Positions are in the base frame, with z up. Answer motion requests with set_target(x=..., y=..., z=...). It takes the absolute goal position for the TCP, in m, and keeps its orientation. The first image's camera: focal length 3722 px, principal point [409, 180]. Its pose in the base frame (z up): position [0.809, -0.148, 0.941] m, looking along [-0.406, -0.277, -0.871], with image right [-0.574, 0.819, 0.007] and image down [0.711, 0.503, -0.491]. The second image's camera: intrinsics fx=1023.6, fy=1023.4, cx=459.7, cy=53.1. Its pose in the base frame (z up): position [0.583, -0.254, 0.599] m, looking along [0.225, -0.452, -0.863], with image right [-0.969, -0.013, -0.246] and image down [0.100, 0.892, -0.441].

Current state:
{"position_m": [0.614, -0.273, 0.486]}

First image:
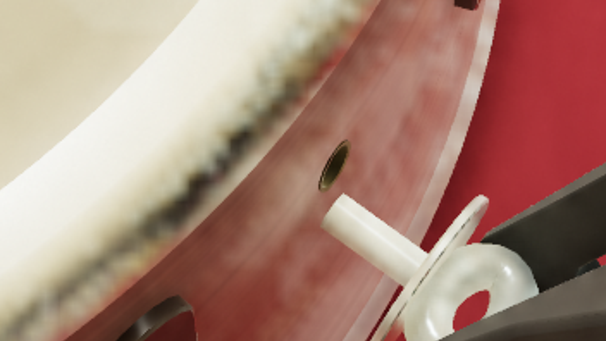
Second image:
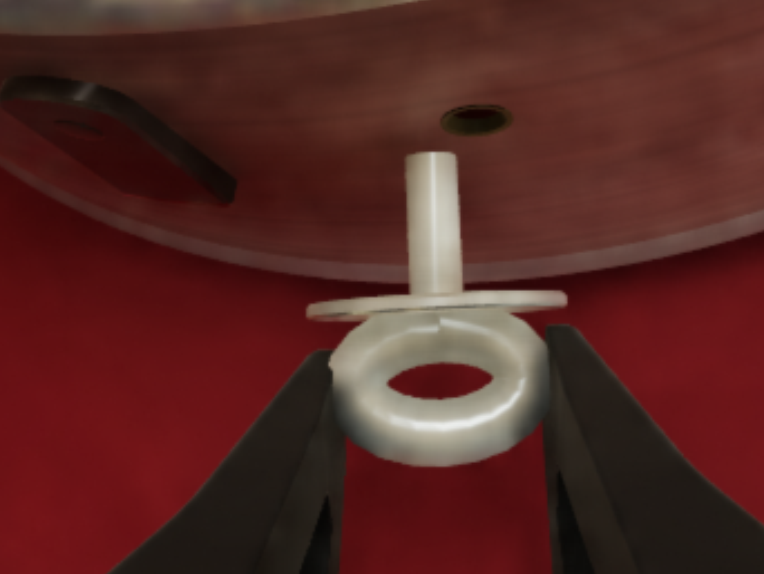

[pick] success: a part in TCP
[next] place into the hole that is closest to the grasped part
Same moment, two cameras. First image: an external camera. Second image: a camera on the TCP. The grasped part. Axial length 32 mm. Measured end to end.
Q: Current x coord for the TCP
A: 0.614
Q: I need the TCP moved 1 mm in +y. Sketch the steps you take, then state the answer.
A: Now at [0.614, -0.273, 0.486]
Move by [0.000, 0.001, 0.000]
x: 0.614 + 0.000 = 0.614
y: -0.273 + 0.001 = -0.272
z: 0.486 + 0.000 = 0.486
Final answer: set_target(x=0.614, y=-0.272, z=0.486)
